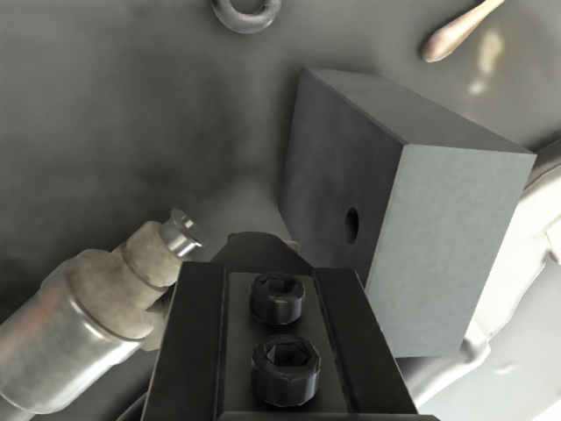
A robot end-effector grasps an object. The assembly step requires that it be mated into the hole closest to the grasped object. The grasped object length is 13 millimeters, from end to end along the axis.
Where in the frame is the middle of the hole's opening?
[351, 225]

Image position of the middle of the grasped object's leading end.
[299, 252]

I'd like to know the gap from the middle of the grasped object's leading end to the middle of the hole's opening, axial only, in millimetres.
2.8 mm

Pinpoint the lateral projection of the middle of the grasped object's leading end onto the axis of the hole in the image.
[334, 225]

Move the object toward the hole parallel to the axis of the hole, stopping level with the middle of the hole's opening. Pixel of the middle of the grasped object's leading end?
[313, 252]

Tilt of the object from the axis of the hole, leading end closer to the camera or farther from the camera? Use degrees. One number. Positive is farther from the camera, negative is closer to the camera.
-11.7

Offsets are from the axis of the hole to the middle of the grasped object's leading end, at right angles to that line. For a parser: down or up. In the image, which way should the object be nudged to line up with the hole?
up

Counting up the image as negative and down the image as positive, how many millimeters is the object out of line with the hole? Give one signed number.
+4.7 mm

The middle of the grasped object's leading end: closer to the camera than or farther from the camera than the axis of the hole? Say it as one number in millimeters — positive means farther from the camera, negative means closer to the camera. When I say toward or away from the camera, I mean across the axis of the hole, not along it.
17.6

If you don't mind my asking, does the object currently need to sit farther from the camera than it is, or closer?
closer
